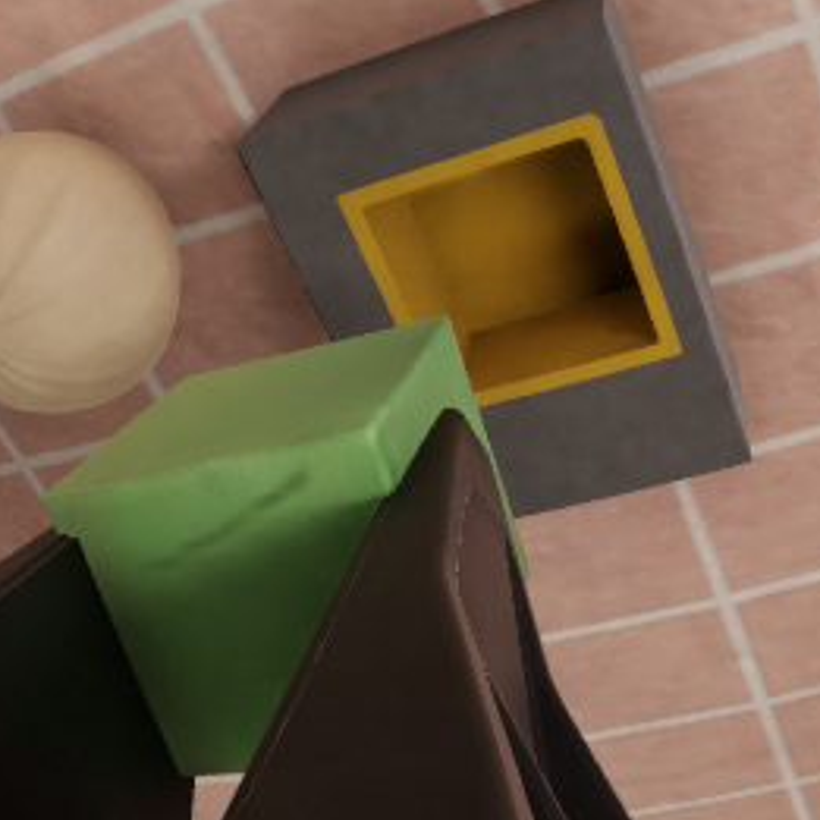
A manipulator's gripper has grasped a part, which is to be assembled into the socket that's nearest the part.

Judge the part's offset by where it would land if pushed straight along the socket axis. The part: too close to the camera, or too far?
Too far
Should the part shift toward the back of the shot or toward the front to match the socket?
Toward the front
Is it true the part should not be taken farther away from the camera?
Yes
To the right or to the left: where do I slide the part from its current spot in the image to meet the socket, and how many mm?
To the right, 12.8 mm
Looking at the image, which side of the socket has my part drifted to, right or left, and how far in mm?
Left, 12.8 mm
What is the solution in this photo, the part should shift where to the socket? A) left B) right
B
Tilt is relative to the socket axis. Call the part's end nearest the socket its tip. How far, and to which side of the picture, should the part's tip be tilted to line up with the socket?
3° to the left
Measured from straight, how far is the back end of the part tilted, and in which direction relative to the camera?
12°, toward the camera
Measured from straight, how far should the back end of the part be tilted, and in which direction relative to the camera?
12°, away from the camera
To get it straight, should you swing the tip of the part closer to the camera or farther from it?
closer
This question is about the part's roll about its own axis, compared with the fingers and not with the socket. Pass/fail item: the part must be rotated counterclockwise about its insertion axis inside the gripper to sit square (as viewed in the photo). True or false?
False
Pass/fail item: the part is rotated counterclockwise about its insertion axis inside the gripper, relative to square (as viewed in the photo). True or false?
True
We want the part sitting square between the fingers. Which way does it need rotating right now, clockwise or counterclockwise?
It needs rotating clockwise, by 2°.
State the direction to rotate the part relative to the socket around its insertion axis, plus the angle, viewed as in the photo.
counterclockwise, 3°
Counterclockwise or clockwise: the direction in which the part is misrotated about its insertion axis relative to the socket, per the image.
clockwise
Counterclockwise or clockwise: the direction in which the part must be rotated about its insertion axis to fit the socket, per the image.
counterclockwise
